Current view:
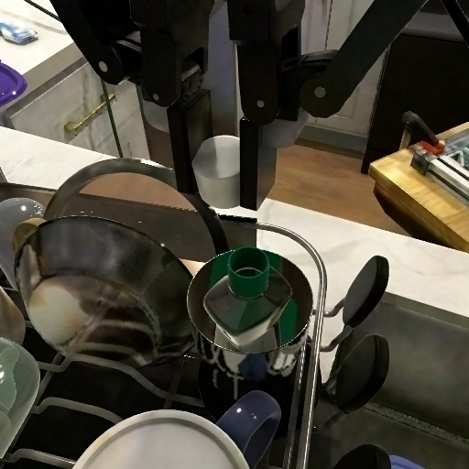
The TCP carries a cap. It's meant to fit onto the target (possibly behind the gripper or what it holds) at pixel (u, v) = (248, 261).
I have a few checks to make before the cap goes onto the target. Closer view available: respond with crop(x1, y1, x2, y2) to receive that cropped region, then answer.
crop(120, 70, 360, 310)
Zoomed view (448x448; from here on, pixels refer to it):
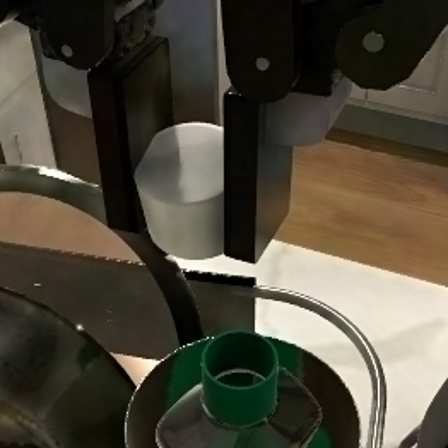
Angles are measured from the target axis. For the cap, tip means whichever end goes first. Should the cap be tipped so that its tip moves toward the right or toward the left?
Its tip should move toward the left.
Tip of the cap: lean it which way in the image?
Left
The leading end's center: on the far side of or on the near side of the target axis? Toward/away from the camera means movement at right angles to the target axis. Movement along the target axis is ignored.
Far side
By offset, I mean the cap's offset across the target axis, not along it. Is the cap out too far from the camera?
Yes
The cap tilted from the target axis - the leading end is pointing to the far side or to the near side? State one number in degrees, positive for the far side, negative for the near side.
10
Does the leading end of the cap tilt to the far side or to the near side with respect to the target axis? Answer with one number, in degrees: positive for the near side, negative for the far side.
-10
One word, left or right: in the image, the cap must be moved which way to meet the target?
right
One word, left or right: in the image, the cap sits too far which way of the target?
left
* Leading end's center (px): (199, 217)
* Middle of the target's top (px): (239, 358)
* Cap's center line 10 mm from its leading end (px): (194, 187)
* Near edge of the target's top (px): (241, 389)
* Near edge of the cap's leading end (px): (201, 260)
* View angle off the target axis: 40°
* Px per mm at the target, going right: 3.8
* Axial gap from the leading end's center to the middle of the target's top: 46.5 mm
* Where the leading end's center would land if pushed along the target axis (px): (206, 352)
